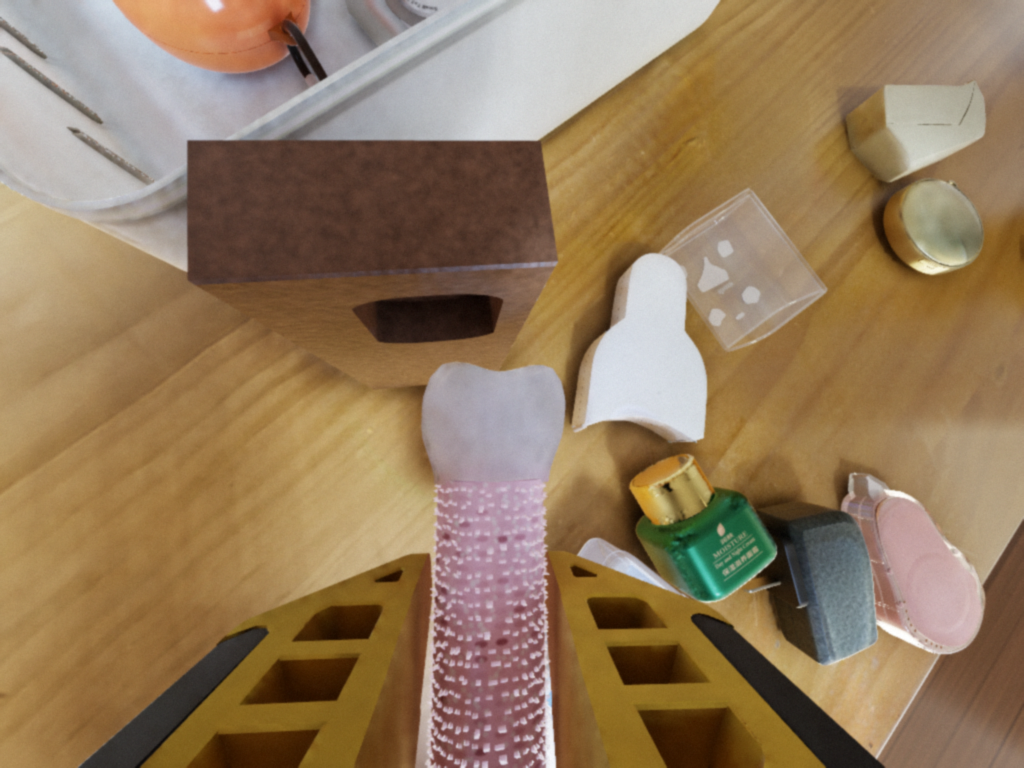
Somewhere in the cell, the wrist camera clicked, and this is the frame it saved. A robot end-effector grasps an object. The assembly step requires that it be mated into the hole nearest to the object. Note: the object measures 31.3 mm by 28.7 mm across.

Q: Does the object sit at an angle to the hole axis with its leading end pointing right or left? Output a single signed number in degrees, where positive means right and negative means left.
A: 7

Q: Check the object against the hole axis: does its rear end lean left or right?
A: left

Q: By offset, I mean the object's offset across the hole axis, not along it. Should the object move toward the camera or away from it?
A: toward

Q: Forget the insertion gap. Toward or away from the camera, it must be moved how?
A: Toward the camera

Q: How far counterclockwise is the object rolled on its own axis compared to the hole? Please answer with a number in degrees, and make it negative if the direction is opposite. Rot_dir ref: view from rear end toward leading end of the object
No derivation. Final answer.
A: -3

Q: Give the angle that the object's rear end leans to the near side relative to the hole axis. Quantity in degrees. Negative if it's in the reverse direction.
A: -1

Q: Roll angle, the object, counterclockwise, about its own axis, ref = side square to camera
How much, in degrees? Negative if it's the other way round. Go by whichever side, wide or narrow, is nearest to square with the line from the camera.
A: -8

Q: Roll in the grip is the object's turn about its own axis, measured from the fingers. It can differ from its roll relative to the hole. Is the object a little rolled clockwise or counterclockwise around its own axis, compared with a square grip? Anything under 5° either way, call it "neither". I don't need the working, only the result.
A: clockwise

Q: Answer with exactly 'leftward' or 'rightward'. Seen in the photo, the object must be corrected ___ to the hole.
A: leftward
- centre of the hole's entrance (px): [434, 322]
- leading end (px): [489, 374]
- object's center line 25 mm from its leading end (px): [488, 485]
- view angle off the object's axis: 81°
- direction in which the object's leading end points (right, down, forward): [0.00, -0.99, 0.13]
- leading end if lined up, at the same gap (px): [439, 377]
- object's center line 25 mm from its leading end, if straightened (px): [501, 485]
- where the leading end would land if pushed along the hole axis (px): [483, 320]
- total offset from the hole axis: 11 mm
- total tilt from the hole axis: 7°
